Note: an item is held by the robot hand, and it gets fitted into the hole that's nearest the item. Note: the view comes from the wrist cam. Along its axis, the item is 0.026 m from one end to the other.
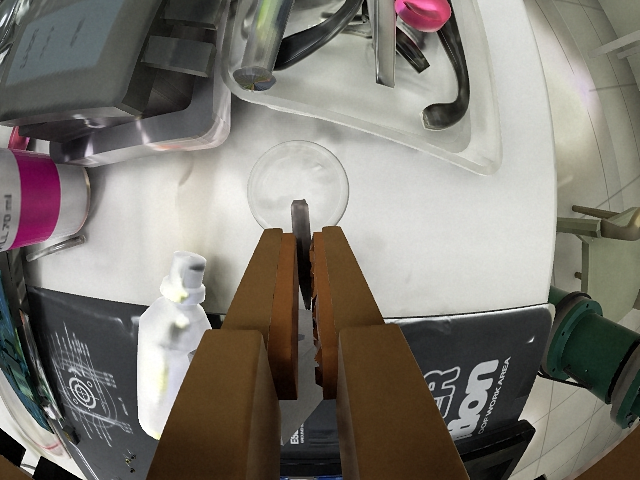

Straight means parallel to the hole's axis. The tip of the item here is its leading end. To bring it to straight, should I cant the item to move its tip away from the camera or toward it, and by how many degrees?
Tip toward the camera, 5.5°

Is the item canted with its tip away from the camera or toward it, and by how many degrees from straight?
Tip away from the camera, 5.5°

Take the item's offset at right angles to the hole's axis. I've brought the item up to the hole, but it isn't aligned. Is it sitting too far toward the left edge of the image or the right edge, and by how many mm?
The right edge, 4.0 mm

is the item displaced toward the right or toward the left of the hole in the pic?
toward the right

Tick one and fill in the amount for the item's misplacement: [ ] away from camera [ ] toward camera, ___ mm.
Toward camera, 13.8 mm

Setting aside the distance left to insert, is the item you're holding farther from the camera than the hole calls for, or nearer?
Nearer

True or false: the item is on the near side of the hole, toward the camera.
True
